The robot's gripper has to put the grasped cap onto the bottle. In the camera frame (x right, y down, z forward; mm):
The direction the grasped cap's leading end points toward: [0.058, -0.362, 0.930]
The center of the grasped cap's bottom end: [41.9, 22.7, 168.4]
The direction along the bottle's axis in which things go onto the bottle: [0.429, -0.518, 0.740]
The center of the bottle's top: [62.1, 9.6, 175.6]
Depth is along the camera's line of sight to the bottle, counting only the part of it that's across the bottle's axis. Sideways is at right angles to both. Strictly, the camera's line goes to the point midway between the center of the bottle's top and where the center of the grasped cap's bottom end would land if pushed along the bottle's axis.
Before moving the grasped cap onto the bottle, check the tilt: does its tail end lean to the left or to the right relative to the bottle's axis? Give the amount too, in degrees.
right, 20°
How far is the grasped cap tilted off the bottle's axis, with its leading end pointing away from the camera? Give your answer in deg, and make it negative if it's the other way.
+16
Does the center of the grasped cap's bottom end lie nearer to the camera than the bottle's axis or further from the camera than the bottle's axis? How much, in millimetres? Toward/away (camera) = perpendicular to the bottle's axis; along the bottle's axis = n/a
further, 8 mm
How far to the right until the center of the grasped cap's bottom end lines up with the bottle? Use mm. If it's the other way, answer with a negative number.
+12
